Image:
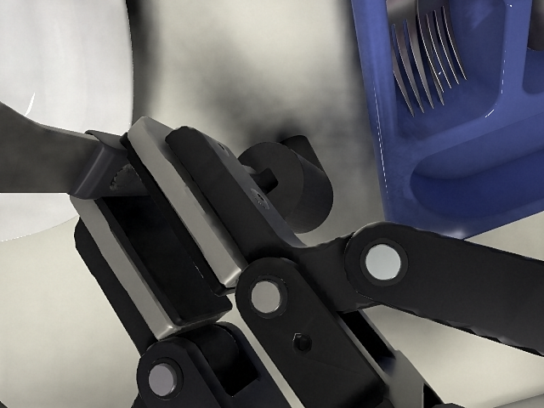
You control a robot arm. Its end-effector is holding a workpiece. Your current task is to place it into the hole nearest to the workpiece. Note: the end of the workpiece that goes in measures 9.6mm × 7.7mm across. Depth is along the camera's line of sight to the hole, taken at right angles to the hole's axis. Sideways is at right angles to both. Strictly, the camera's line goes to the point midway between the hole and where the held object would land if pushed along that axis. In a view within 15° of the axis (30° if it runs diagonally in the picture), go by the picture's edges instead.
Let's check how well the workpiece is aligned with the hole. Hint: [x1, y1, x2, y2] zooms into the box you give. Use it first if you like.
[210, 140, 310, 240]
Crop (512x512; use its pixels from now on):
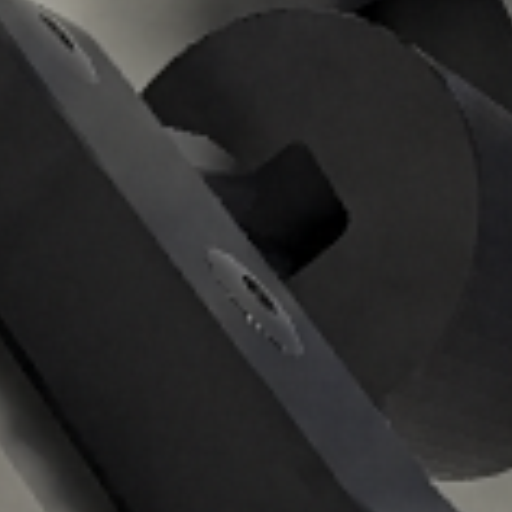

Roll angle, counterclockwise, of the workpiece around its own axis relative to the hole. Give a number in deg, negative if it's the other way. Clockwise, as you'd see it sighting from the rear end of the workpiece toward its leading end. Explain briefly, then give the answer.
Across its leading end, its midline runs from [178, 239] to [235, 157]
Matched to the hole, that would run from [167, 228] to [246, 169]
So it's rolled about 18° counterclockwise
Answer: 18

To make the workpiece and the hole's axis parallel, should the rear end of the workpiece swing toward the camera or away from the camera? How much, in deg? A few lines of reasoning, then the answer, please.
Leading end at [206, 198]
10 mm back along its center line: [174, 195]
If it were straight, that would be at [151, 175]
The difference has a component of 26.5 px toward the camera
At about 10.49 px/mm, that's 26.5 / 10.49 = 2.5 mm
Its rear end leans asin(2.5 / 10) = 14° that way, so its leading end points away from the camera
Answer: 14° away

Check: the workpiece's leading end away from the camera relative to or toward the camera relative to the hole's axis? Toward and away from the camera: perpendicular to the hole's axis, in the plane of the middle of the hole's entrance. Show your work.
Leading end at [206, 198], hole at [275, 221]
Gap along the axis ≈ 10.4 mm
Pushed straight in, it lands at [259, 220]
Its miss has a component of 15.7 px away from the camera
Scale that way ≈ 9.75 px/mm
Offset = 15.7 / 9.75 = 1.6 mm
Answer: Away

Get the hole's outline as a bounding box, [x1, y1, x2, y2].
[197, 134, 357, 308]

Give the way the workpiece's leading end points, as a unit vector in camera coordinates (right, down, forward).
[0.22, -0.03, 0.98]
